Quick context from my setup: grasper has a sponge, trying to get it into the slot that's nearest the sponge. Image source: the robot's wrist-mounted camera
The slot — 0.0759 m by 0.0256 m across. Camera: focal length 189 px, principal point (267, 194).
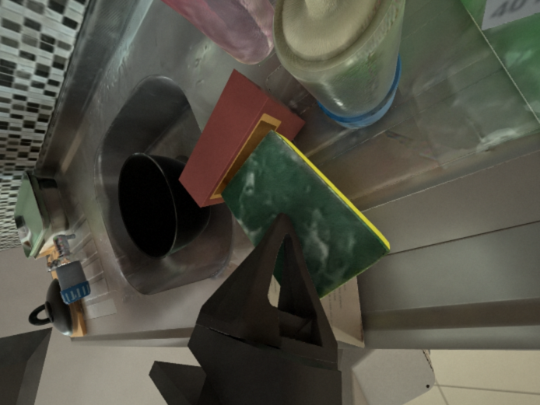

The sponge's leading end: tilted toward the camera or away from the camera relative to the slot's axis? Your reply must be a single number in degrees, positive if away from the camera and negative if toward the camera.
5
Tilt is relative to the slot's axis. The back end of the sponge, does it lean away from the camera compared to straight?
No
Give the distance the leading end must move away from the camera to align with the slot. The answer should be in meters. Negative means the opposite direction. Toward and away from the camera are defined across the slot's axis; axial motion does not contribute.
-0.0084
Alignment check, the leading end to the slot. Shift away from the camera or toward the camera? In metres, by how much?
0.0084 m toward
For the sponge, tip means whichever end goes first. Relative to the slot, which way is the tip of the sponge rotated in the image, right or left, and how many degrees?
Right, 5 degrees
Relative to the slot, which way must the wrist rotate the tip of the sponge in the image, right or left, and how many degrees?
Left, 5 degrees
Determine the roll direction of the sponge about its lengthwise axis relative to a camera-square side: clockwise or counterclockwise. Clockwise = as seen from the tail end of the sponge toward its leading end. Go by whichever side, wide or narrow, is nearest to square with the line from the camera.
Counterclockwise
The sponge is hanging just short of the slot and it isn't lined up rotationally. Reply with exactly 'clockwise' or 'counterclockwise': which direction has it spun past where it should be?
clockwise
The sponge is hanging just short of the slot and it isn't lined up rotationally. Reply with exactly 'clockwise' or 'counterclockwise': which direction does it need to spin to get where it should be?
counterclockwise
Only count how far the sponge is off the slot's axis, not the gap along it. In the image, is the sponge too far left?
No
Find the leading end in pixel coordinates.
(251, 165)
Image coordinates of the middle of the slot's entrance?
(244, 161)
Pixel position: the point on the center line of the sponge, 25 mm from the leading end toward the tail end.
(267, 185)
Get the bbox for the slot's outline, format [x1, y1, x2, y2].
[213, 119, 277, 195]
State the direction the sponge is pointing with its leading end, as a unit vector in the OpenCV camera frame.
[-0.58, -0.73, 0.37]
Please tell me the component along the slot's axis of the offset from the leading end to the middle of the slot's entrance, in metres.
0.0028
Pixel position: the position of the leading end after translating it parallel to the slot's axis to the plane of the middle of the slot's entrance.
(249, 163)
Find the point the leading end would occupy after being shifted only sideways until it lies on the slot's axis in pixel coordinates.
(246, 164)
